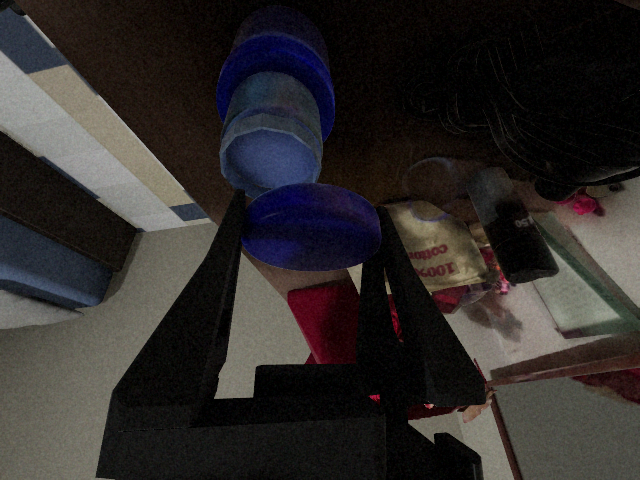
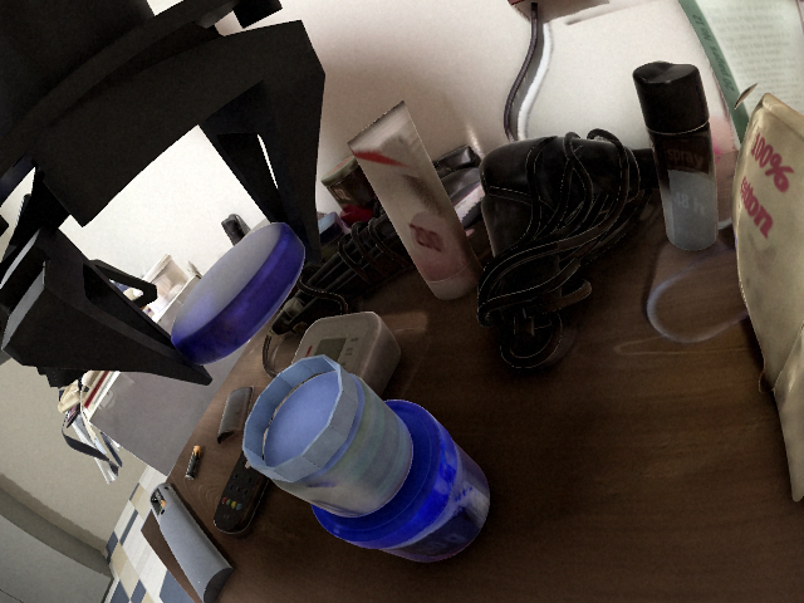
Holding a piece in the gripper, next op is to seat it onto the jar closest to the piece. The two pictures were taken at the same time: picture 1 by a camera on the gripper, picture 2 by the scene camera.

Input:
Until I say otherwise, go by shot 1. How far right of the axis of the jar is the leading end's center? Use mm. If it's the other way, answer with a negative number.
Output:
20
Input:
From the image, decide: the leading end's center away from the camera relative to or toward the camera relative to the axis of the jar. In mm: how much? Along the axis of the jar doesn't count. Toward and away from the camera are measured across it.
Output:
Toward, 7 mm
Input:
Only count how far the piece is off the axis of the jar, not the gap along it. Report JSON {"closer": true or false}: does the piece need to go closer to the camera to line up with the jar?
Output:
{"closer": false}
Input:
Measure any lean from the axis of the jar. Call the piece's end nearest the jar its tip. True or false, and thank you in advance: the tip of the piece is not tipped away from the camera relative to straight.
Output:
True
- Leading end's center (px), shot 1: (311, 222)
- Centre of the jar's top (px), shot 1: (271, 171)
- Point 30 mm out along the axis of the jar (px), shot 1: (267, 215)
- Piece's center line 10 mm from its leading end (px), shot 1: (310, 242)
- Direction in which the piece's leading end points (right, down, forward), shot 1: [-0.02, -0.88, 0.47]
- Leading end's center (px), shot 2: (245, 302)
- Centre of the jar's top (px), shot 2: (288, 408)
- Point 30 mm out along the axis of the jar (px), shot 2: (231, 361)
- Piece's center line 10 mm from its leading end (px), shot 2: (227, 284)
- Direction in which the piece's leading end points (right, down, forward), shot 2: [0.48, 0.66, 0.58]
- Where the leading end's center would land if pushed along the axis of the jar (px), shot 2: (310, 365)
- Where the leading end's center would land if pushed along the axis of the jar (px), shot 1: (309, 163)
